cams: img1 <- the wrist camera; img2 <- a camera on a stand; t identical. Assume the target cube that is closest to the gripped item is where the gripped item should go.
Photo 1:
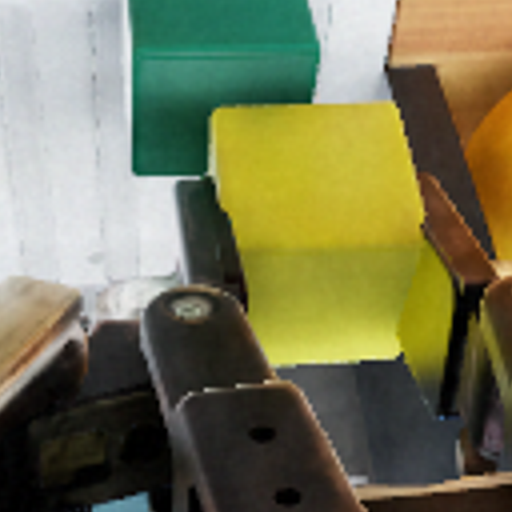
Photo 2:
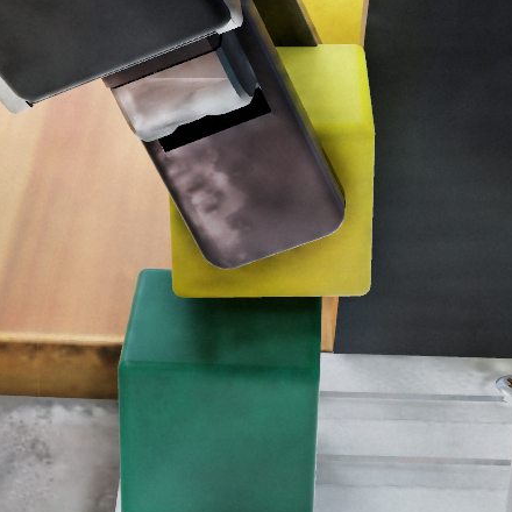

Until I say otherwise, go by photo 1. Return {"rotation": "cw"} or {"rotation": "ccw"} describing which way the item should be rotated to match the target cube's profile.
{"rotation": "cw"}

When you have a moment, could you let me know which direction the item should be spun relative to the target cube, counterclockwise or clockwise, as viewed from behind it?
Clockwise

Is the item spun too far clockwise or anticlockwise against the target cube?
anticlockwise

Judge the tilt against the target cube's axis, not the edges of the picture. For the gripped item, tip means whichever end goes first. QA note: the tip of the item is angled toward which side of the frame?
Right

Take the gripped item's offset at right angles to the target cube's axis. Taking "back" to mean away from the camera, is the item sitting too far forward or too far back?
too far back

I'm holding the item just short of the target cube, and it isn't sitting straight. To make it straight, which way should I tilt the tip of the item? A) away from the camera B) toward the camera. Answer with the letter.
B

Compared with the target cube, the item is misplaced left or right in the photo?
Right
